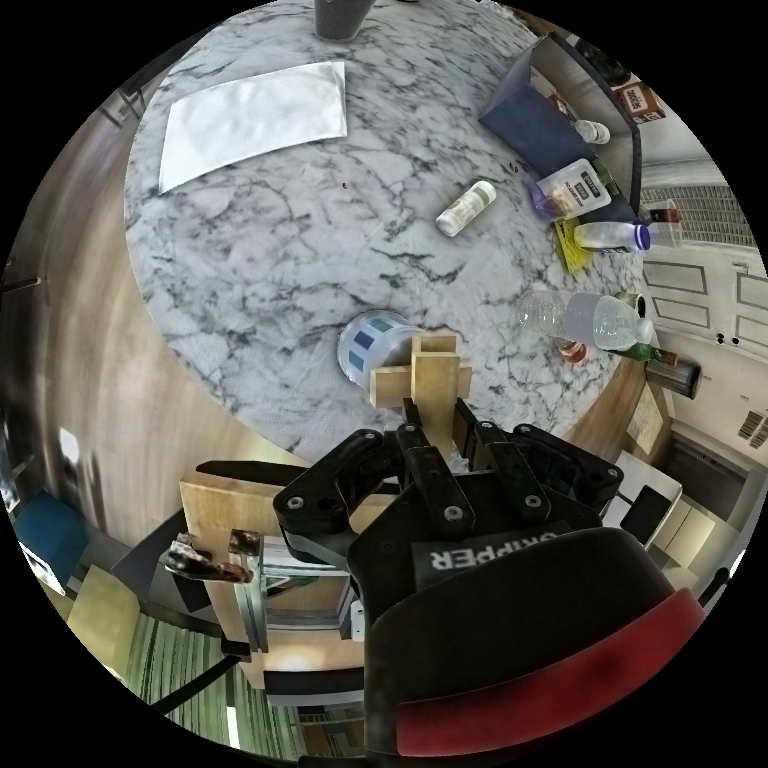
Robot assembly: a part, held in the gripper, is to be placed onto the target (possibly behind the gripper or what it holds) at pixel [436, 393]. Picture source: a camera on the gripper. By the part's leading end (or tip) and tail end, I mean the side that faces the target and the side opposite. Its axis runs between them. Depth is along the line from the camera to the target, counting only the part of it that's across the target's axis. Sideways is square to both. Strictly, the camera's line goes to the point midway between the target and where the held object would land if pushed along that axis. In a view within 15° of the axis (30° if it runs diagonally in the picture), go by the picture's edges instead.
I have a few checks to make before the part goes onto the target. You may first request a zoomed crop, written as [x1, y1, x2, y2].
[310, 290, 530, 510]
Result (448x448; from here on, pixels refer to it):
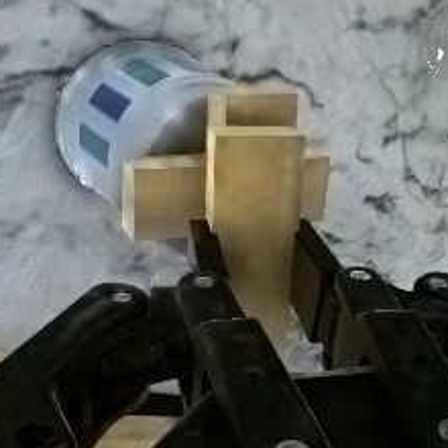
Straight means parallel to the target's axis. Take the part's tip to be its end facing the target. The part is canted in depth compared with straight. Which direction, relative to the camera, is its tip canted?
Away from the camera
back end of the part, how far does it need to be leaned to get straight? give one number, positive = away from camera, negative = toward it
+12°
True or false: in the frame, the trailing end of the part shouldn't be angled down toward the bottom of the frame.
True
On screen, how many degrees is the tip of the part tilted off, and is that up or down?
9°, up
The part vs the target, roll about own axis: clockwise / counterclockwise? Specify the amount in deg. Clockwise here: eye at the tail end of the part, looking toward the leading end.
0°
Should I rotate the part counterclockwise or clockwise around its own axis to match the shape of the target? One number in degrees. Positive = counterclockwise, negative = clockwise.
0
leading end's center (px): (244, 245)
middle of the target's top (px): (256, 210)
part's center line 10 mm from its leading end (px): (250, 257)
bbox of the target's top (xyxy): [213, 93, 300, 318]
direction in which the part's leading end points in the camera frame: [-0.03, -0.29, 0.96]
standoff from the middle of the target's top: 6.9 mm
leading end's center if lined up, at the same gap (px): (266, 217)
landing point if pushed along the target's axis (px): (235, 236)
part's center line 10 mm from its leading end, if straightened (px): (259, 257)
